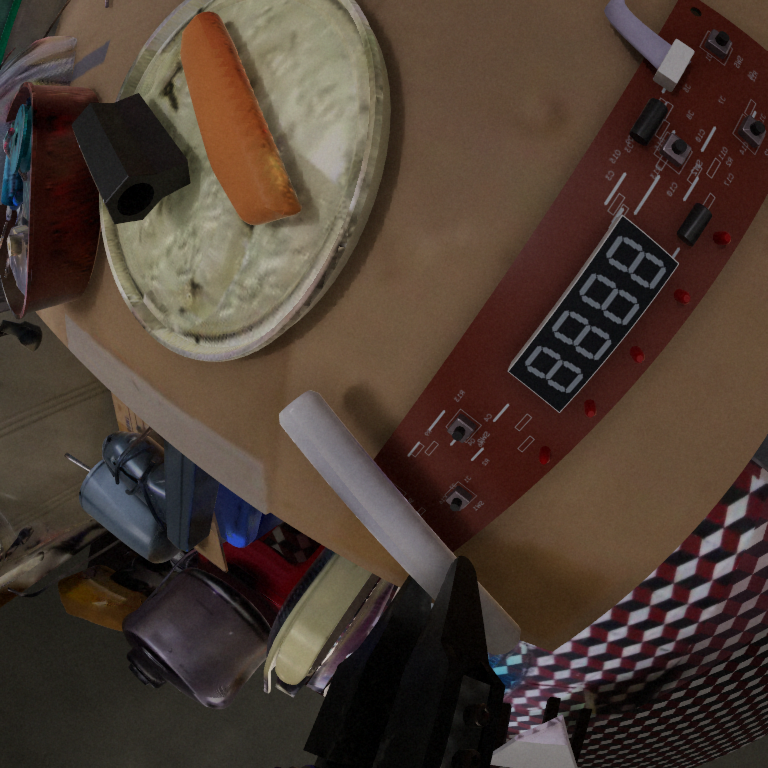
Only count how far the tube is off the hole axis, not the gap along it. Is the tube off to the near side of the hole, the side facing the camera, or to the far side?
near

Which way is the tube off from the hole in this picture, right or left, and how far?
Right, 5.7 mm

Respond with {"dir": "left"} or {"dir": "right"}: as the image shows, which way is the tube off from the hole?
{"dir": "right"}
